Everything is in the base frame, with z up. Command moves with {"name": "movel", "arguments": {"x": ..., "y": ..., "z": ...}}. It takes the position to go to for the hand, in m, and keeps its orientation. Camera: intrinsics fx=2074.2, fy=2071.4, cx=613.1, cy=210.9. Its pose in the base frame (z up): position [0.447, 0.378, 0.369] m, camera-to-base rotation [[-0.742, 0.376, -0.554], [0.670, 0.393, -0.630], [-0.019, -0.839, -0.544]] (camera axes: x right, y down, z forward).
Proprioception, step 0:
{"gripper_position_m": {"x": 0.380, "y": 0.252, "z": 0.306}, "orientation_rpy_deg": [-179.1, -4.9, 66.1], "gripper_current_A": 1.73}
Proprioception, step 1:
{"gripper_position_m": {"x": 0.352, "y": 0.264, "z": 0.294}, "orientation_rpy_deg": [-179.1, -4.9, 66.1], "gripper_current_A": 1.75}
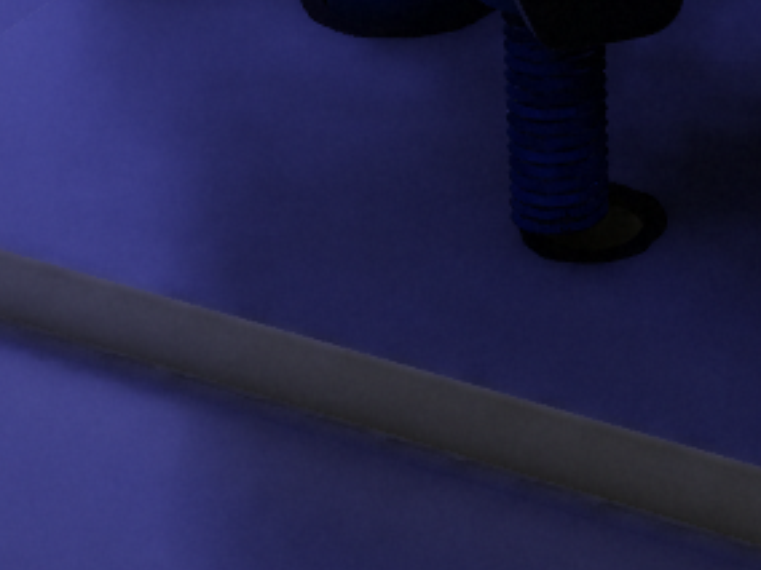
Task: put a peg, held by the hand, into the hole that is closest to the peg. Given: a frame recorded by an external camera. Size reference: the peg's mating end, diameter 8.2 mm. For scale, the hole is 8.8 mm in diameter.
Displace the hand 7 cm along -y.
{"name": "movel", "arguments": {"x": 0.352, "y": 0.194, "z": 0.294}}
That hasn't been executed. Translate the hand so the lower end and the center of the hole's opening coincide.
{"name": "movel", "arguments": {"x": 0.347, "y": 0.263, "z": 0.291}}
